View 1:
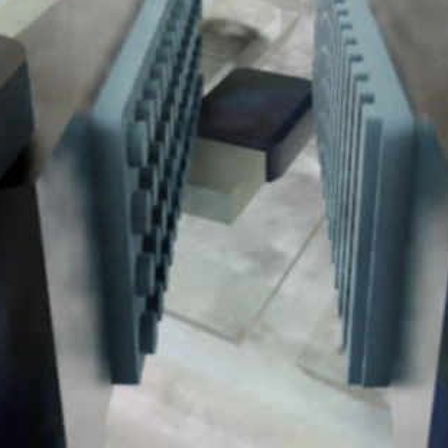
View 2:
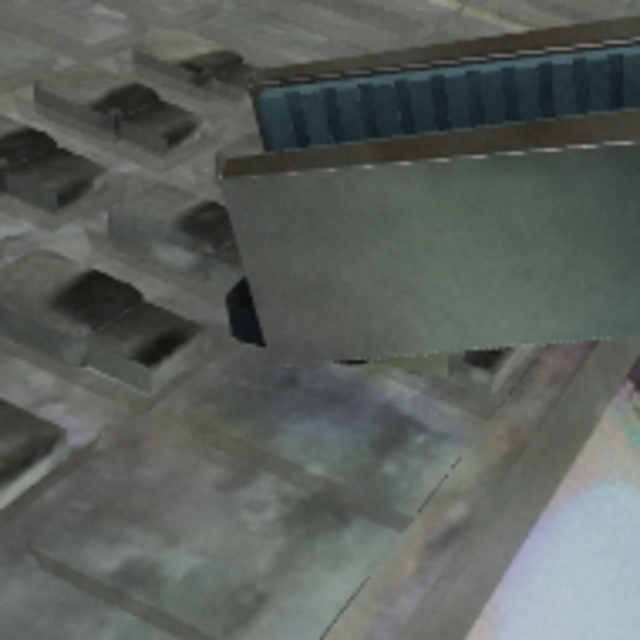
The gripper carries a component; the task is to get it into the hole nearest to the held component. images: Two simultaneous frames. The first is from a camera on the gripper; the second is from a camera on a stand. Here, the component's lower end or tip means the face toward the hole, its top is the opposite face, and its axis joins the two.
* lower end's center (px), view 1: (237, 163)
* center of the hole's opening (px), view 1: (239, 226)
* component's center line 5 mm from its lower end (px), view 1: (236, 131)
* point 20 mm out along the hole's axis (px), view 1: (233, 120)
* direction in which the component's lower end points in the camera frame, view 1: [-0.01, 0.84, 0.54]
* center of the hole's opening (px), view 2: (332, 421)
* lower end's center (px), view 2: (357, 337)
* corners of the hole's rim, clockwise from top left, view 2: (174, 409), (262, 338), (479, 433), (414, 518)
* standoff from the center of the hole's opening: 13.9 mm
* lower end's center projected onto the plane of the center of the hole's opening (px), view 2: (345, 421)
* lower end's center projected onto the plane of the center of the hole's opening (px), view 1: (241, 235)
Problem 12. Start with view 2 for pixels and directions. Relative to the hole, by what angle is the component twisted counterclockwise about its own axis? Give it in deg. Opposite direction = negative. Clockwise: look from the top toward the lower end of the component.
+5
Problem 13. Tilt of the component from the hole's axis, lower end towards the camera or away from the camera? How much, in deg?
towards, 1°
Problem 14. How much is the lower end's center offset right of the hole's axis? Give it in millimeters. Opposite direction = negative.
+1.7
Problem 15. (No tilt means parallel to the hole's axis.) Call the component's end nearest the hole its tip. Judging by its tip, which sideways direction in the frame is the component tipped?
Right
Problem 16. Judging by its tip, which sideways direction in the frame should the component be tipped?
Left
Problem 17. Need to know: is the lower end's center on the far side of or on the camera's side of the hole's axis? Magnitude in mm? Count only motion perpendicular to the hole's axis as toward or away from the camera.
far side, 0.4 mm
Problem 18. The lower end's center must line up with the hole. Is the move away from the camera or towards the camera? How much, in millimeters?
towards, 0.4 mm
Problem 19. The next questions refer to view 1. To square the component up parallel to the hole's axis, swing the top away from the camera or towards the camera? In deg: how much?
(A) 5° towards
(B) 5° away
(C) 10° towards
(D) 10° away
C
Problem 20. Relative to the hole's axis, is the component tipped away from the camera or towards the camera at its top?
away
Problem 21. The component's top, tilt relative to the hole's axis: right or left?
right
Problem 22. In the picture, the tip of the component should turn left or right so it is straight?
right
